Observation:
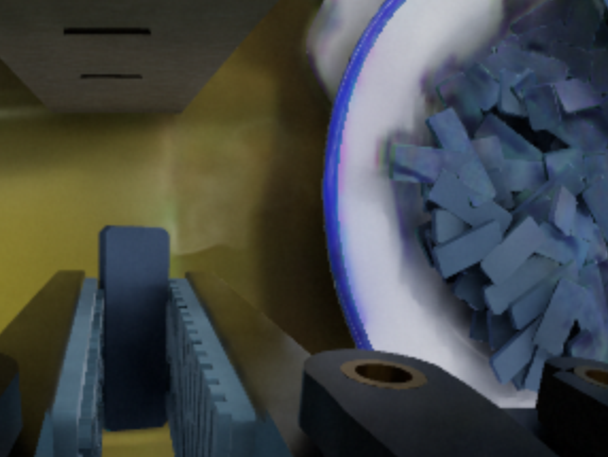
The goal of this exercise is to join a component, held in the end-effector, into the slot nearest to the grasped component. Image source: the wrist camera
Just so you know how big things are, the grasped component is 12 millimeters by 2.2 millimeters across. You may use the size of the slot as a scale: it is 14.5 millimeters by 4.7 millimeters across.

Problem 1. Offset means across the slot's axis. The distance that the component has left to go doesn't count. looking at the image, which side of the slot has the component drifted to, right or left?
right

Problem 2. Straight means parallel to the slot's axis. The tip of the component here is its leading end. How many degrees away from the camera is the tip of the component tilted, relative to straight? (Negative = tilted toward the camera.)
7°

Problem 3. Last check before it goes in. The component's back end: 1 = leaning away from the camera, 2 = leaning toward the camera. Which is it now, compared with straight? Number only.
2
